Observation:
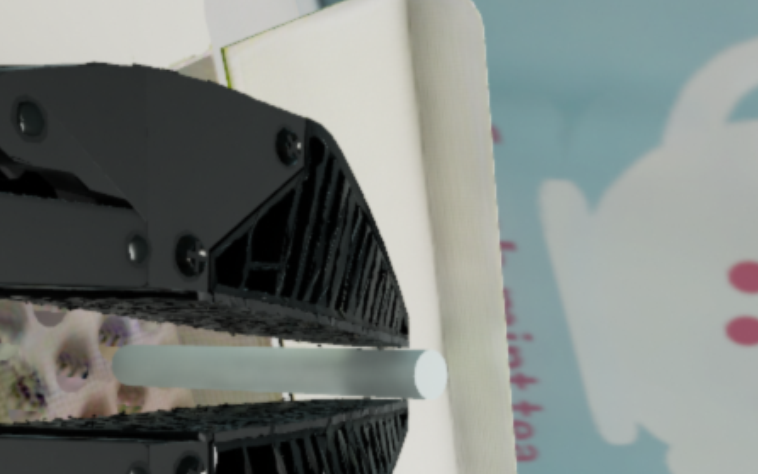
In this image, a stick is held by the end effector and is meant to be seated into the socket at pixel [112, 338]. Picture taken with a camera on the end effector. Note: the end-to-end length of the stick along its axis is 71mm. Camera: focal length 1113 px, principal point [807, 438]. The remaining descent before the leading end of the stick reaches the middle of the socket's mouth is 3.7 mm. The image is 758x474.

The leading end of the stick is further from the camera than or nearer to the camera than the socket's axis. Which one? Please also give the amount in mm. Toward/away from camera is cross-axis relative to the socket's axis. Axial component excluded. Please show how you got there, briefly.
Leading end at [128, 365], socket at [112, 338]
Gap along the axis ≈ 3.7 mm
Pushed straight in, it lands at [109, 363]
Its miss has a component of 0.8 px nearer to the camera
Scale that way ≈ 3.4 px/mm
Offset = 0.8 / 3.4 = 0.2 mm
=> 0.2 mm nearer
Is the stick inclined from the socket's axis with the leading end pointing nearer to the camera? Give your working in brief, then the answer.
If it were straight, the stick would be seen about 57° from end-on
It's seen about 39° from end-on
Its tail end leans 57 - 39 = 18° nearer to the camera, so its leading end points further from the camera
=> no
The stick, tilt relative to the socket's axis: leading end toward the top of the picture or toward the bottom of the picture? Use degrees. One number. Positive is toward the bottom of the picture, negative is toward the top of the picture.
3
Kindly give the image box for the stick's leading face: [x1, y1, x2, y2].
[109, 344, 146, 385]
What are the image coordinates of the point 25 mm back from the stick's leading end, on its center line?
[227, 368]
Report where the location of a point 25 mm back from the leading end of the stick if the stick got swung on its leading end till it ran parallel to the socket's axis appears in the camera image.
[256, 379]
